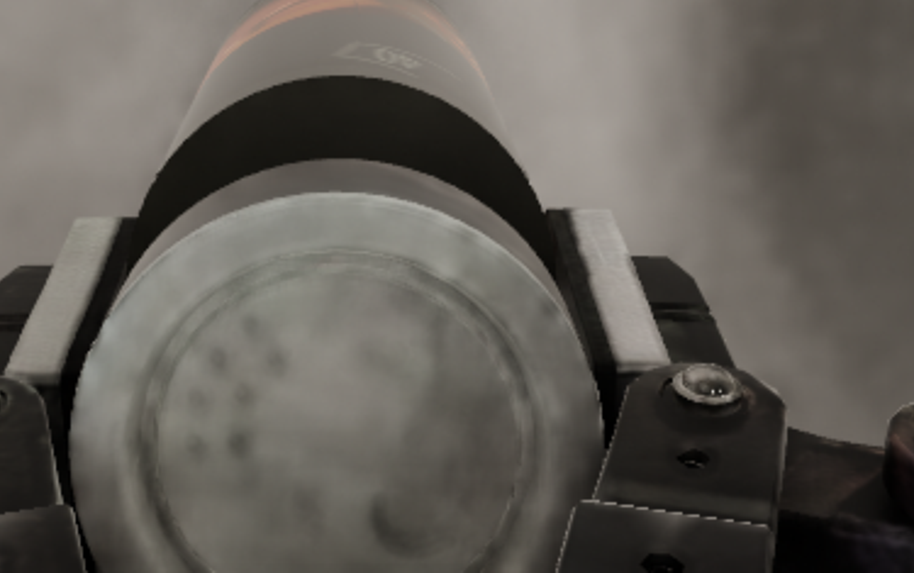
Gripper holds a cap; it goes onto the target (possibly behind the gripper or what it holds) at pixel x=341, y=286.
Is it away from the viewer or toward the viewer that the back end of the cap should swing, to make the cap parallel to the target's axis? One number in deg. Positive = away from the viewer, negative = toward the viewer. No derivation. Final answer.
+1
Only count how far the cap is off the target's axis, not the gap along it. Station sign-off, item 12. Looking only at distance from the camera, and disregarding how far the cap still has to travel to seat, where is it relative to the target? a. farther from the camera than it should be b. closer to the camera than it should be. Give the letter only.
a
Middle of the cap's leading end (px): (340, 397)
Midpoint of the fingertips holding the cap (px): (347, 289)
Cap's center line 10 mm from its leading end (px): (337, 444)
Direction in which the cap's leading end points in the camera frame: [-0.01, -0.12, 0.99]
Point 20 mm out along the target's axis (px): (339, 364)
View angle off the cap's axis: 21°
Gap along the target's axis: 0.0185 m
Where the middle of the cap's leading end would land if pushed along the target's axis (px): (342, 321)
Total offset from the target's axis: 0.0034 m
